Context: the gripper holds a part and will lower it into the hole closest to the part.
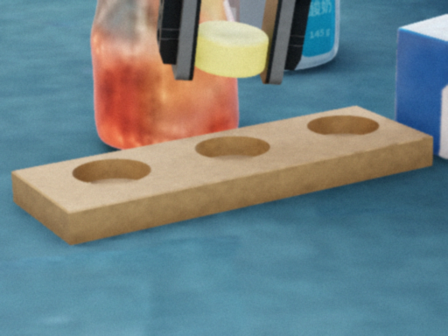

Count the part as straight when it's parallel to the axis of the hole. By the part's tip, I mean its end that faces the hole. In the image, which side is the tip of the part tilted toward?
Left

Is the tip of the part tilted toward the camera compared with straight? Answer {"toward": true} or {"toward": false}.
{"toward": false}

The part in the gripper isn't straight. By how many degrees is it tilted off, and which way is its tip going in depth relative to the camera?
5°, tip away from the camera

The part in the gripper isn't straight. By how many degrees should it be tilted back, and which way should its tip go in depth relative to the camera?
5°, tip toward the camera

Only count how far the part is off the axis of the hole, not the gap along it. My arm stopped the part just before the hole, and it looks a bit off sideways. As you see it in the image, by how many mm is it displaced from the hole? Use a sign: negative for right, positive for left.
+1 mm

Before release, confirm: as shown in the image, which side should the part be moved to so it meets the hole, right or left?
Right

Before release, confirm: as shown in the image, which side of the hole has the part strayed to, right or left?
Left

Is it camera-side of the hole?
Yes.

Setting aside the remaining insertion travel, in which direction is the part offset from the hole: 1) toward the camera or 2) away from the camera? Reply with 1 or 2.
1

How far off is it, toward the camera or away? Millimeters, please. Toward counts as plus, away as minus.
+4 mm
